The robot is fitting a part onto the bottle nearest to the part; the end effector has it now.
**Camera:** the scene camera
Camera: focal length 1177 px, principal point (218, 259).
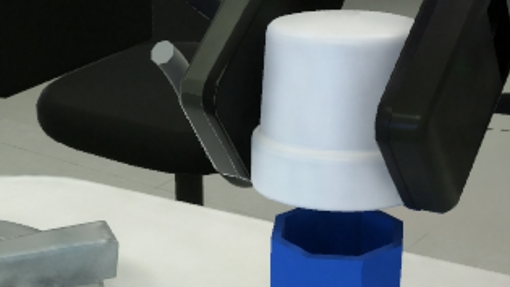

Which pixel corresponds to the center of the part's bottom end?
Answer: (340, 183)
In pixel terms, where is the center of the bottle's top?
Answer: (337, 229)
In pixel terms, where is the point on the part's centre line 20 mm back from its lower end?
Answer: (344, 43)
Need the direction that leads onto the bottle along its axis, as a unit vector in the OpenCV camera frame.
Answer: [0.02, 0.89, 0.46]
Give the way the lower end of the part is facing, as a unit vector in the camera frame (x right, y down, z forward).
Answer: [0.01, 0.93, 0.36]
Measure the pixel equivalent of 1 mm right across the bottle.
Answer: 6.9
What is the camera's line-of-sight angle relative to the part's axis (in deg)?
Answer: 72°
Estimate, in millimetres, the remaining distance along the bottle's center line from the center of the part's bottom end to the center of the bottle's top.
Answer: 7.3 mm
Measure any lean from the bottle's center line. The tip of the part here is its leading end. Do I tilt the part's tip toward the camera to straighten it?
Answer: No.
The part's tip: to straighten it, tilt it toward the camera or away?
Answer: Away, by 6°.
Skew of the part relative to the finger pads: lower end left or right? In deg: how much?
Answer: Right, 1°
